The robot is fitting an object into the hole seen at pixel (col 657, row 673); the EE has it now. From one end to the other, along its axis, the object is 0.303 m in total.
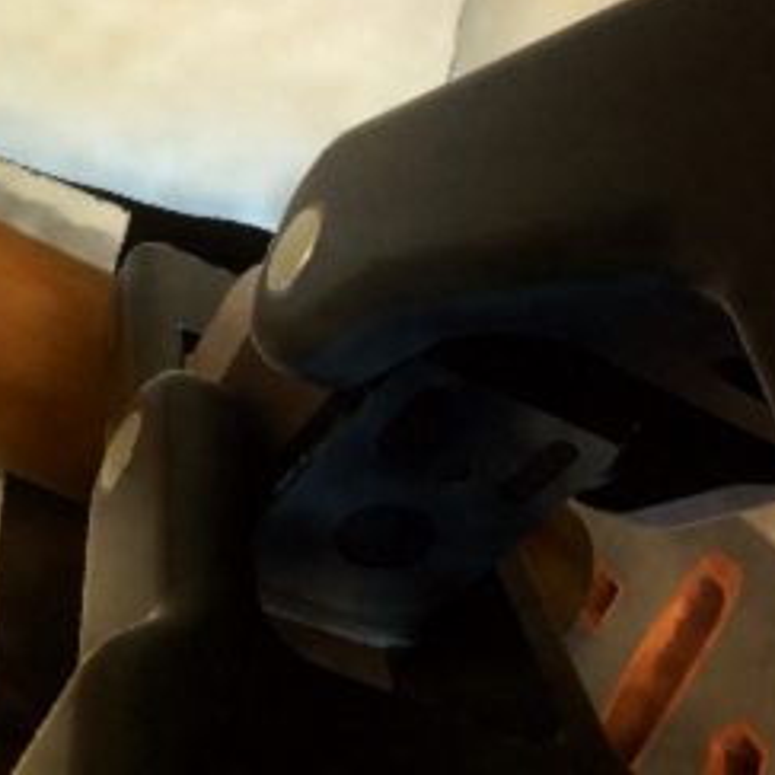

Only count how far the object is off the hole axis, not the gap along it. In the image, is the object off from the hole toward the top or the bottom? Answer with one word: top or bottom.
top

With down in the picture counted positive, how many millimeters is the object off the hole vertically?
-2 mm

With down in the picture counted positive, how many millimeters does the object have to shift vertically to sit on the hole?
2 mm

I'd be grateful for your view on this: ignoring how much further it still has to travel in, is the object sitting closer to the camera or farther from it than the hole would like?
farther
